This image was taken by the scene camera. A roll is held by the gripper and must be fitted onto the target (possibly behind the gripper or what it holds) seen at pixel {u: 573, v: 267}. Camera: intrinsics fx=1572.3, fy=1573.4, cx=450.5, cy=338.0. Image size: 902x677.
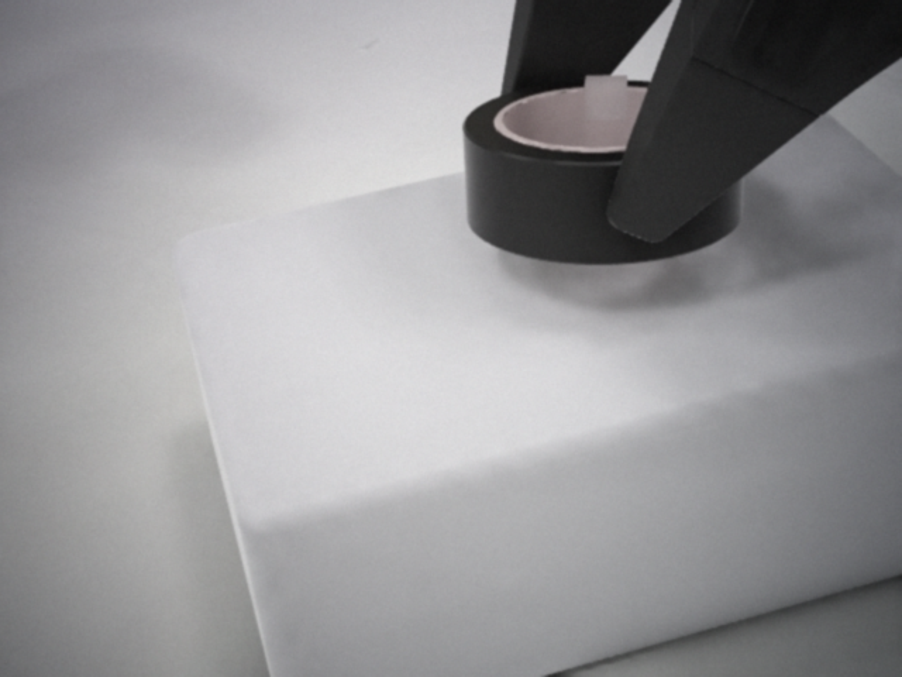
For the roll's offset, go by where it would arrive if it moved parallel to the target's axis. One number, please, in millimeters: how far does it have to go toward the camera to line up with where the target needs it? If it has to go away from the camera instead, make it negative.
+2 mm
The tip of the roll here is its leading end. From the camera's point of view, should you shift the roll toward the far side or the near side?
The near side
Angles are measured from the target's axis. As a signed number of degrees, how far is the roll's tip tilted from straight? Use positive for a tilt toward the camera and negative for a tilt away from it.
+9.3°
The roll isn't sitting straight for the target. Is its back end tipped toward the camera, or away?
Away
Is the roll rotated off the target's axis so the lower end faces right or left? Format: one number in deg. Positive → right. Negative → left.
-2.9
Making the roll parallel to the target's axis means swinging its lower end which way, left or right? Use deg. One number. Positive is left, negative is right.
-2.9
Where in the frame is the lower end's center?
x=603, y=215
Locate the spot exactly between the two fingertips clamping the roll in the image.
x=577, y=188
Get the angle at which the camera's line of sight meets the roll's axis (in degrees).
69.5
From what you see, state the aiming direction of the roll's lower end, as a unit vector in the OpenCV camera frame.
[0.05, 0.91, 0.42]
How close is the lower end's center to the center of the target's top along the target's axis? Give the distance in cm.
1.0 cm
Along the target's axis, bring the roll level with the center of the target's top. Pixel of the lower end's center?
x=606, y=259
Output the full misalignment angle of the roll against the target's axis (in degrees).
9.7
